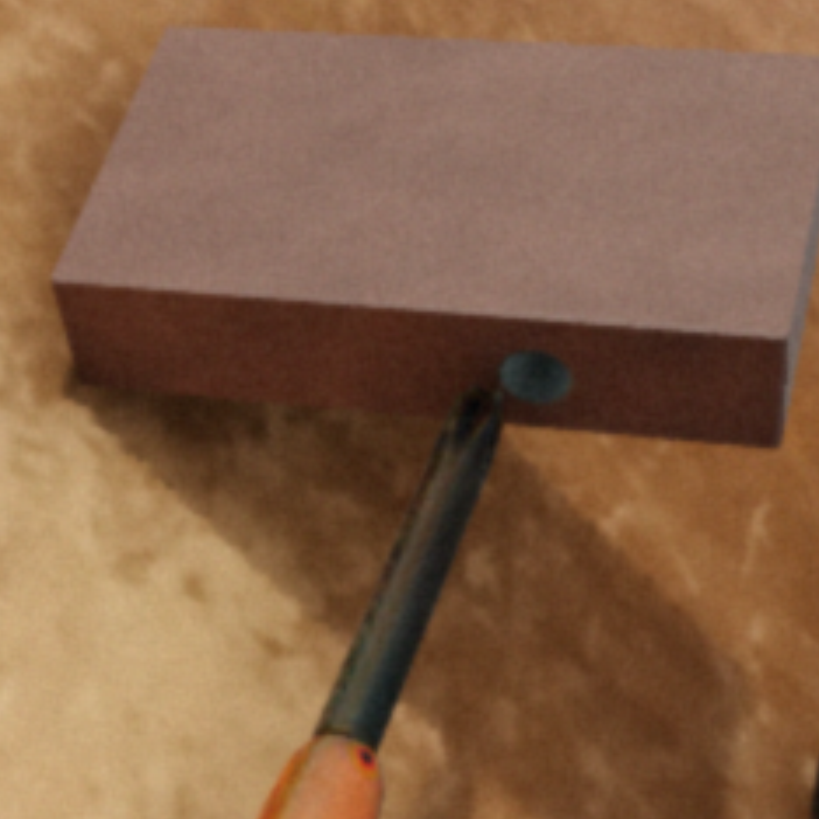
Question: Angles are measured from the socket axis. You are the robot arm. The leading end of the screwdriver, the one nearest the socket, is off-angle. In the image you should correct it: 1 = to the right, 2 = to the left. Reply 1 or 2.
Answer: 2

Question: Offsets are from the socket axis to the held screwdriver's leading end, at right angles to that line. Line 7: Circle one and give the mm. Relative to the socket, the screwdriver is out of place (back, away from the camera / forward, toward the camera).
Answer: Back, away from the camera, 2.4 mm

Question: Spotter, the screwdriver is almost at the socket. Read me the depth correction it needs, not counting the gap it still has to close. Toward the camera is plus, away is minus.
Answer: +2.4 mm

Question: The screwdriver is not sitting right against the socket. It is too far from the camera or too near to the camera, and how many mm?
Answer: Too far from the camera, by 2.4 mm.

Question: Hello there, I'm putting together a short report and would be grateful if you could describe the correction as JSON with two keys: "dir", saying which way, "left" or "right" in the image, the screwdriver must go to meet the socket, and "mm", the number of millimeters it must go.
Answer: {"dir": "right", "mm": 3.2}
